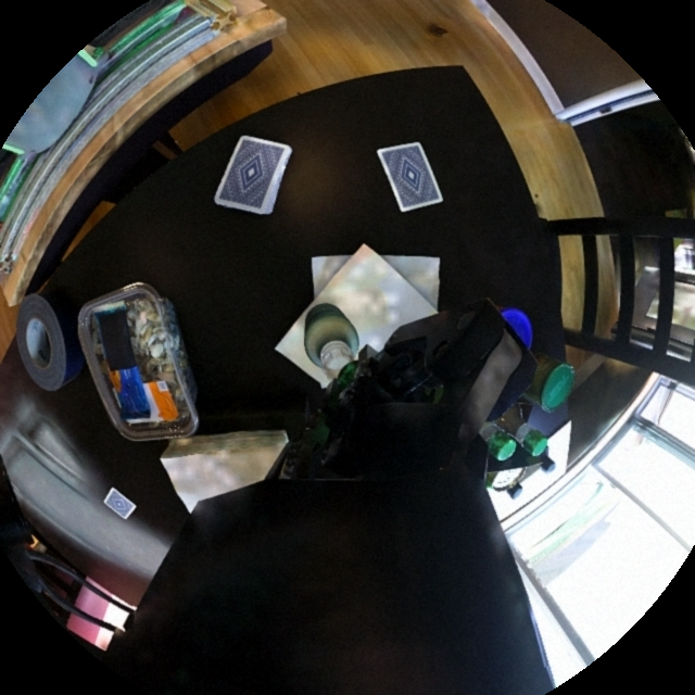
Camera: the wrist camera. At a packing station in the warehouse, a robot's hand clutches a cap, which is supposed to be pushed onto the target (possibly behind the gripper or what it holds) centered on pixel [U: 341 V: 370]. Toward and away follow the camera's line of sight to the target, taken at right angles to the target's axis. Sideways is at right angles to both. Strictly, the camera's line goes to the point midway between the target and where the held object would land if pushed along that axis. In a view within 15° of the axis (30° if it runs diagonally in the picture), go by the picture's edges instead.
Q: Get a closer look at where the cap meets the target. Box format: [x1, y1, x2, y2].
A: [290, 310, 400, 420]
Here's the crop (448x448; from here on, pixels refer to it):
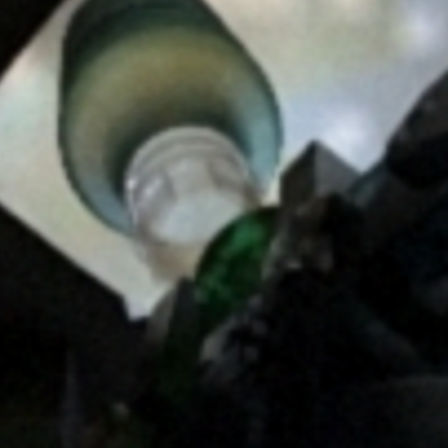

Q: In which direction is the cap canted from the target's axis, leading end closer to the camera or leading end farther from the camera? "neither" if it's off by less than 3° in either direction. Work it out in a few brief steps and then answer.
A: If it were straight, the cap would be seen about 25° from end-on
It's seen about 38° from end-on
Its rear end leans 38 - 25 = 13° farther from the camera, so its leading end points closer to the camera
Final answer: closer

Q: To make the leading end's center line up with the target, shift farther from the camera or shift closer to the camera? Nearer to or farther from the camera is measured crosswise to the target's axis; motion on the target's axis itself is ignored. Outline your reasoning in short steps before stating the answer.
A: Leading end at (276, 273), target at (210, 248)
Gap along the axis ≈ 8.9 mm
Pushed straight on, it lands at (266, 251)
Its miss has a component of 23.5 px farther from the camera
Scale that way ≈ 5.87 px/mm
Offset = 23.5 / 5.87 = 4.0 mm
Final answer: closer

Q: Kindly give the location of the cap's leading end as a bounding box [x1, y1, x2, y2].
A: [193, 201, 356, 339]

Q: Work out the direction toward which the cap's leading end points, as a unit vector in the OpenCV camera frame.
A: [-0.23, -0.47, 0.85]
